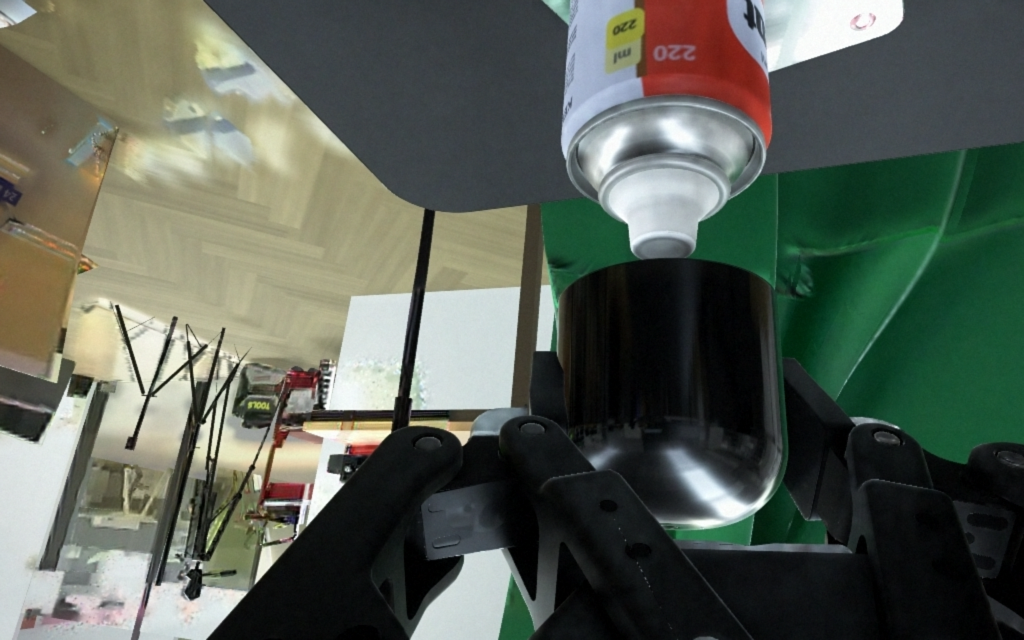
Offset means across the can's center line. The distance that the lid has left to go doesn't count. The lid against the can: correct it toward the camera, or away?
toward the camera

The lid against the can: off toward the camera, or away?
away

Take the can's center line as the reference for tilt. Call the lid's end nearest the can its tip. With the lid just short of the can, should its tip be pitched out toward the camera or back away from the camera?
Out toward the camera

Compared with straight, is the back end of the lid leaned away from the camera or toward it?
Toward the camera
